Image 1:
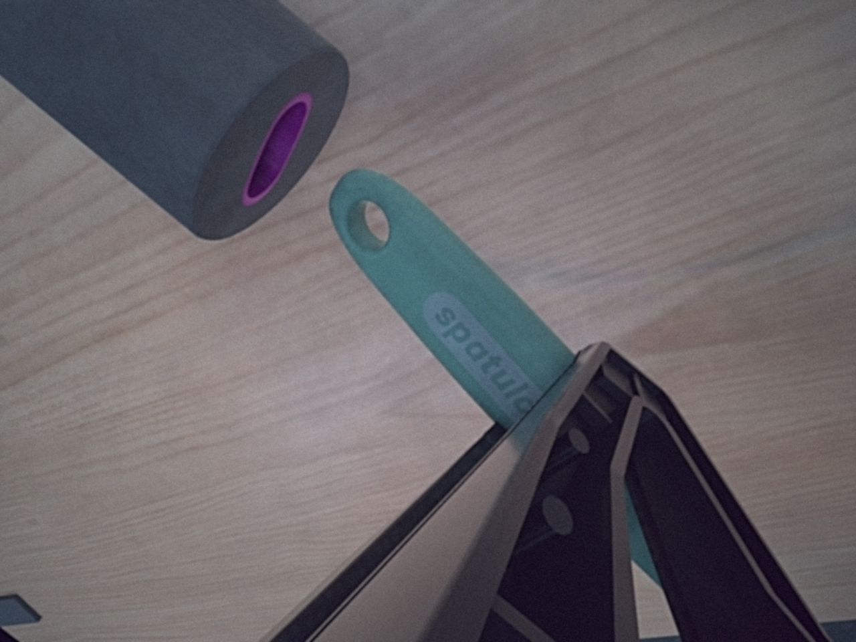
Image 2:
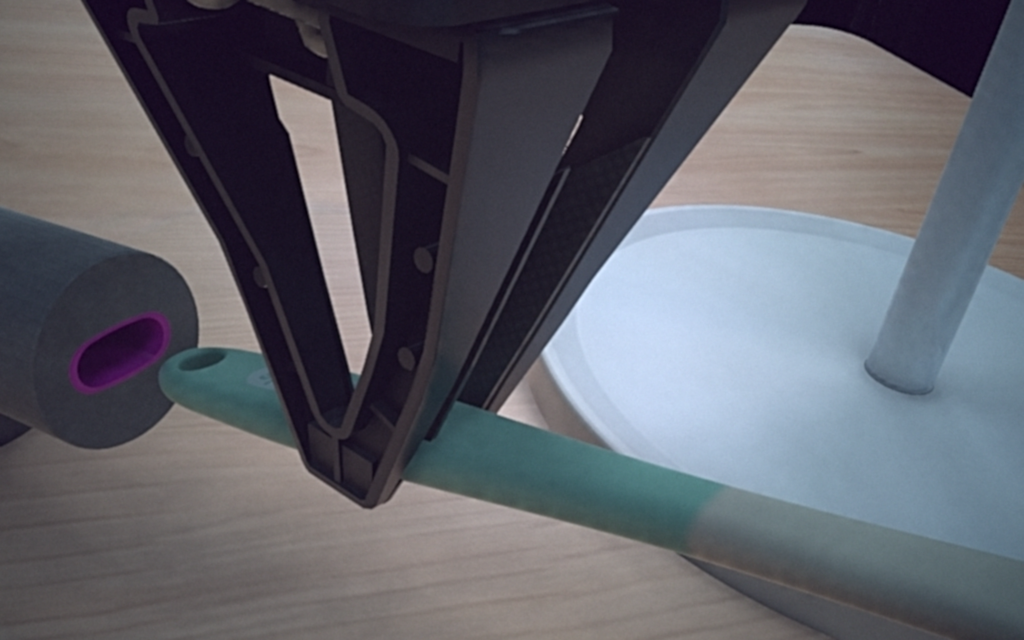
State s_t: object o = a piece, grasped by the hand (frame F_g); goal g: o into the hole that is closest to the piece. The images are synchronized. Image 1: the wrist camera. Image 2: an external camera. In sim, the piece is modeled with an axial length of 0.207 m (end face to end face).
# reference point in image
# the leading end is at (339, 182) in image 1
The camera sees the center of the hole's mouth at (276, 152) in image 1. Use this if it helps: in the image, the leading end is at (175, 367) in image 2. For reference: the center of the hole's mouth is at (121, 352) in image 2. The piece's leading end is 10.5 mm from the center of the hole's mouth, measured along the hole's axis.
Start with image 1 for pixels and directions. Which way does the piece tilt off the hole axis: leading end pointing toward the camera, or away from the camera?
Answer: away
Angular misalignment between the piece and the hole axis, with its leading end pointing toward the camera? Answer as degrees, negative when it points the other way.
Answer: -4
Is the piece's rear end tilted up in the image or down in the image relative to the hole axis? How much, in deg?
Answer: down, 7°
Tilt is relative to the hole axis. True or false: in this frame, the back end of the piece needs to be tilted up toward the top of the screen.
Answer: True
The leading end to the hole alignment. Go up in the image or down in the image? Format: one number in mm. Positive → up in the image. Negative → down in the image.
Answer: -3
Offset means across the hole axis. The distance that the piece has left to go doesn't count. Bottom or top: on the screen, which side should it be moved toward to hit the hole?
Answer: bottom
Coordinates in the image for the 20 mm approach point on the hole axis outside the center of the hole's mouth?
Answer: (378, 235)
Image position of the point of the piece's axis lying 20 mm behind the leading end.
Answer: (429, 278)
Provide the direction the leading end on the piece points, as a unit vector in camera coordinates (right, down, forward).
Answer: [-0.68, -0.73, 0.06]
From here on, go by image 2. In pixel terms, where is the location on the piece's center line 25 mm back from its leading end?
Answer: (271, 394)
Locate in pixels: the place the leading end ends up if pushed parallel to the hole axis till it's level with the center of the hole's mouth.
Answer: (134, 351)
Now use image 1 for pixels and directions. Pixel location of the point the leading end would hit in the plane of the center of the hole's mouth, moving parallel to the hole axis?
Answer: (286, 138)
